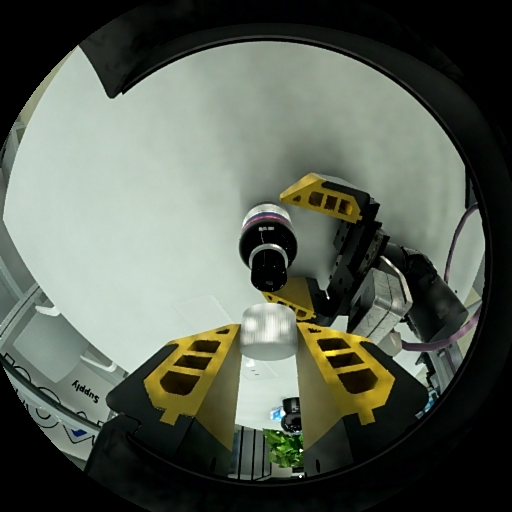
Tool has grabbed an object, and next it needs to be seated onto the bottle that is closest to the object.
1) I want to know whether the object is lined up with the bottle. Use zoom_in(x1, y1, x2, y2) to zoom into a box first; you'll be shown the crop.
zoom_in(200, 250, 340, 390)
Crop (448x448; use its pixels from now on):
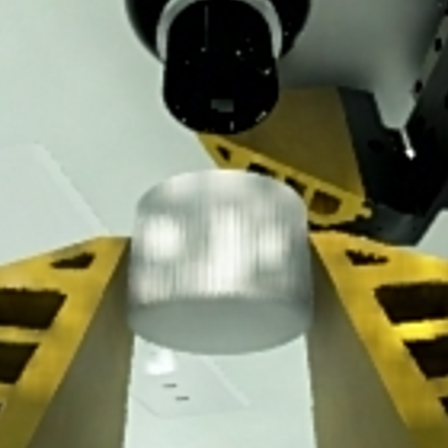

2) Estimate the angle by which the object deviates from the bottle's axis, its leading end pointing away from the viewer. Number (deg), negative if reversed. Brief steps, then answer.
Leading end at (220, 217)
10 mm back along its center line: (220, 272)
If it were straight, that would be at (221, 268)
The difference has a component of 5.3 px away from the viewer
At about 3.62 px/mm, that's 5.3 / 3.62 = 1.5 mm
Its rear end leans asin(1.5 / 10) = 9° that way, so its leading end points toward the viewer
=> -9

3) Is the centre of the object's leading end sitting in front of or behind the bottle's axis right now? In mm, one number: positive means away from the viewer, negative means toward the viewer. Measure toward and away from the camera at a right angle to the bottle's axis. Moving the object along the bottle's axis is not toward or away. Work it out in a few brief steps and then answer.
Leading end at (220, 217), bottle at (220, 93)
Gap along the axis ≈ 30.9 mm
Pushed straight on, it lands at (219, 95)
Its miss has a component of 1.9 px away from the viewer
Scale that way ≈ 3.89 px/mm
Offset = 1.9 / 3.89 = 0.5 mm
=> 0.5

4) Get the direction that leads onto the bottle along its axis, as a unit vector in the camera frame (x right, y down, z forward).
[0.04, -0.54, 0.84]

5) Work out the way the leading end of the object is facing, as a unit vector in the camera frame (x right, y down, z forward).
[0.05, -0.66, 0.75]
